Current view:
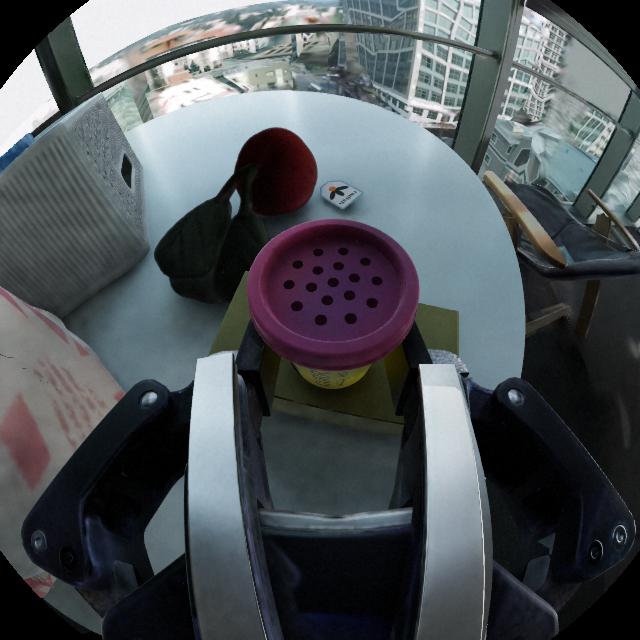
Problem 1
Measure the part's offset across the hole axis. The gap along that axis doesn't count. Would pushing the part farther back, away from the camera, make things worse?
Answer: No

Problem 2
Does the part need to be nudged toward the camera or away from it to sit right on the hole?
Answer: Away from it
